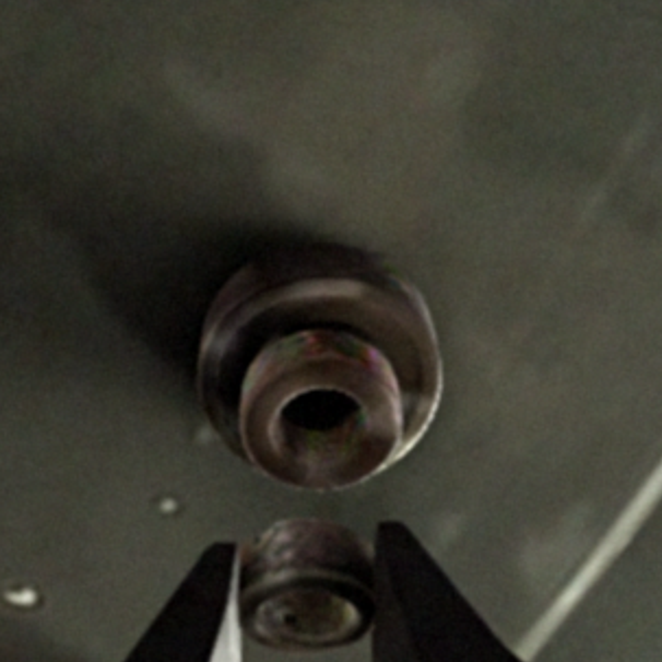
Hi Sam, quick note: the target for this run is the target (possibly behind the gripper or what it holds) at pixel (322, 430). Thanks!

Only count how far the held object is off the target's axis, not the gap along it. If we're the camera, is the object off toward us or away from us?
away from us
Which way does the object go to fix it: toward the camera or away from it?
Toward the camera, 11 mm.
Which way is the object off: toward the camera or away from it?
Away from the camera, 11 mm.
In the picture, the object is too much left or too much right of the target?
Too much left
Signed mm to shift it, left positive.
-2 mm
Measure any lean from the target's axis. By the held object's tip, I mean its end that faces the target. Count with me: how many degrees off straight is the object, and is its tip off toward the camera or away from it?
11 degrees, toward the camera.
